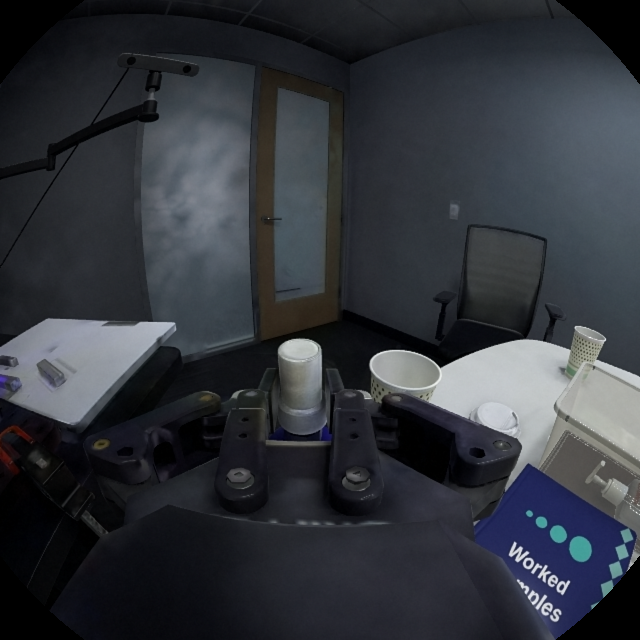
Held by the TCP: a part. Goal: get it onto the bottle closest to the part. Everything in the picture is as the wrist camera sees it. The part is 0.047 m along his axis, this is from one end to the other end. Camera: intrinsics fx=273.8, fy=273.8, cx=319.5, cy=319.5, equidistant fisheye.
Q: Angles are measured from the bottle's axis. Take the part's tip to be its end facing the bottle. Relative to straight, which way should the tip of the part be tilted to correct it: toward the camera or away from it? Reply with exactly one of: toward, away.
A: toward
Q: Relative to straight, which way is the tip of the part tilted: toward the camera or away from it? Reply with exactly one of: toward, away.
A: away
